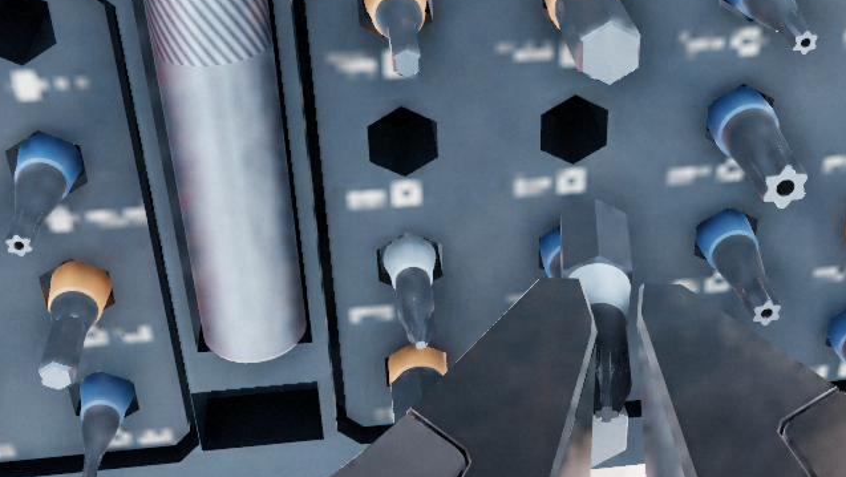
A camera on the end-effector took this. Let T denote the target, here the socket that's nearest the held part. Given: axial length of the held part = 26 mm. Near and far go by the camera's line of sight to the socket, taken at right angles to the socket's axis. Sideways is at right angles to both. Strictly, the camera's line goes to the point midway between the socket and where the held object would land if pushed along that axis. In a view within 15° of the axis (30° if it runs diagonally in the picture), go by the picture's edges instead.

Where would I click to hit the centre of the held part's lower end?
(592, 224)

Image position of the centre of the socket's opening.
(574, 129)

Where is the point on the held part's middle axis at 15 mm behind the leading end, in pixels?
(600, 327)

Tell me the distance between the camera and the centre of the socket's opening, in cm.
12.5 cm

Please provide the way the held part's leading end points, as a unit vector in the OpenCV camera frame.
[0.01, -0.62, 0.78]

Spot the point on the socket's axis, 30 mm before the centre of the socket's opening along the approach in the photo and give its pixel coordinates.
(642, 294)

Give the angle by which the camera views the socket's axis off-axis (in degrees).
30

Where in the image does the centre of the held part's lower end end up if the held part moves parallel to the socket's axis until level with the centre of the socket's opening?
(571, 168)

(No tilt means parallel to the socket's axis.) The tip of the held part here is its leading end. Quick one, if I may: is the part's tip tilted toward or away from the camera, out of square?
Toward

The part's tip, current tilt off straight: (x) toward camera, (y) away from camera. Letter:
x

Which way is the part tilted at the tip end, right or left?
Right

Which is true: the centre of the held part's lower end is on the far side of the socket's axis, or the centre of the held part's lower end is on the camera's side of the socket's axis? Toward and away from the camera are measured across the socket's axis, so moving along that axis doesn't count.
Far side

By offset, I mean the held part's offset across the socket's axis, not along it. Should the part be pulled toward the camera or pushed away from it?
pulled

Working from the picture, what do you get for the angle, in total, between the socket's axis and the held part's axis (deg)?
10
